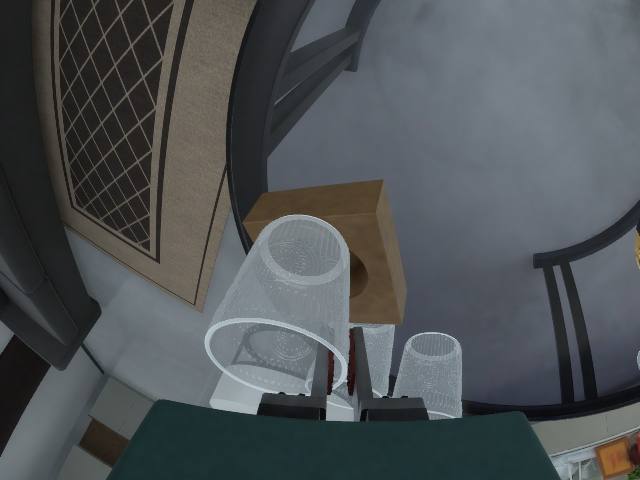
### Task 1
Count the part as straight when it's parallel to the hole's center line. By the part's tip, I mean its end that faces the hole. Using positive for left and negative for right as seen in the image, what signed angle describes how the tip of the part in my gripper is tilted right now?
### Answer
7°

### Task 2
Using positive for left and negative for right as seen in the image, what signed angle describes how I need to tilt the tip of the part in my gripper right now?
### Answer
-7°

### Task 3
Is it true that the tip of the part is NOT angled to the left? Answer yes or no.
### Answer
no

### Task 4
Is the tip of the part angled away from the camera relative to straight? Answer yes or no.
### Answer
yes

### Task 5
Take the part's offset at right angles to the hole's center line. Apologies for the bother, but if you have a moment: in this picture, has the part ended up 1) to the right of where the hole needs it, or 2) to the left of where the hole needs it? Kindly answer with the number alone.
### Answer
2

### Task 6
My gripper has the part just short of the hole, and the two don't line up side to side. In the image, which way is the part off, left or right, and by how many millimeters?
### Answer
Left, 20.0 mm

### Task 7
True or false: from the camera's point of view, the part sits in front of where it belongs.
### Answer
True

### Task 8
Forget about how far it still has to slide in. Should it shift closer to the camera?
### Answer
No
